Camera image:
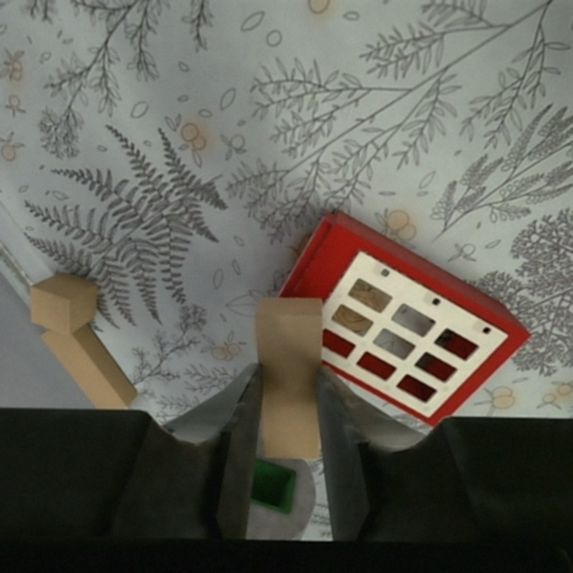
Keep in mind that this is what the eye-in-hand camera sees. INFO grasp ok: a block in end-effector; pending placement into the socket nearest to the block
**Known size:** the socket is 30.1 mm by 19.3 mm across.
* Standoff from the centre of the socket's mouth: 16 mm
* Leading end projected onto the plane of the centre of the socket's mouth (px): (284, 468)
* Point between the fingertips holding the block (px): (290, 357)
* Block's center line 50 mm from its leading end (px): (290, 358)
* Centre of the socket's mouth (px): (257, 480)
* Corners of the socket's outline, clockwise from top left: (232, 453), (291, 472), (284, 509), (219, 488)
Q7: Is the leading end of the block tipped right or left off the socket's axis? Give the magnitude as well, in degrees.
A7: Right, 15 degrees
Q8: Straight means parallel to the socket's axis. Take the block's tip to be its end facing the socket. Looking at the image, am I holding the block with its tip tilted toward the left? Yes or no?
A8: No
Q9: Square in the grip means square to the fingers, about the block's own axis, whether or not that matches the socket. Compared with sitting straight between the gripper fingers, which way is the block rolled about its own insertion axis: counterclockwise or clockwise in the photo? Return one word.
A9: clockwise
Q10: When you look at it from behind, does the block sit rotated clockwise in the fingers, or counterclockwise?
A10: clockwise
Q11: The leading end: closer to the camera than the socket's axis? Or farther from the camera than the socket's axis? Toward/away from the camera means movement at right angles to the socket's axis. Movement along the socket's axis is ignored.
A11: Farther
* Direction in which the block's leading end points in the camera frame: [0.02, 0.91, 0.42]
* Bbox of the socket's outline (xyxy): [219, 453, 291, 509]
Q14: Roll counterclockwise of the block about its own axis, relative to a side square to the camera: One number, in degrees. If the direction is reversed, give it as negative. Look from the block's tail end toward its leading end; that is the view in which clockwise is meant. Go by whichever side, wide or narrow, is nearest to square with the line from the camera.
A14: -4
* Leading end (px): (292, 446)
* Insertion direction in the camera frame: [-0.24, 0.88, 0.41]
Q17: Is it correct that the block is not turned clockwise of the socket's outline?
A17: Yes
